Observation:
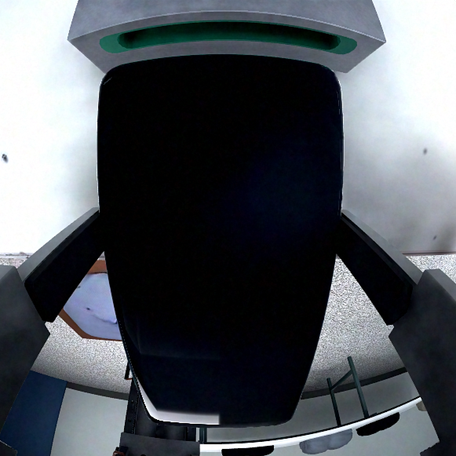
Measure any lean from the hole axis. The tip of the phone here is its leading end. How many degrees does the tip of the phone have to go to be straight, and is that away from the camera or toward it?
3°, away from the camera

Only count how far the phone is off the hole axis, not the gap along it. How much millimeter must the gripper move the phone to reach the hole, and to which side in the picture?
4.1 mm to the right

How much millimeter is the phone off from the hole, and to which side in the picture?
4.1 mm to the left

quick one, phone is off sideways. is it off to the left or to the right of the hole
to the left

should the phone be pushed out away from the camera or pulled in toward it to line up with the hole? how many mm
pushed out away from the camera, 2.8 mm

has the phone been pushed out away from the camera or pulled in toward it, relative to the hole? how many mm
pulled in toward the camera, 2.8 mm

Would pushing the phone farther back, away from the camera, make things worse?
No
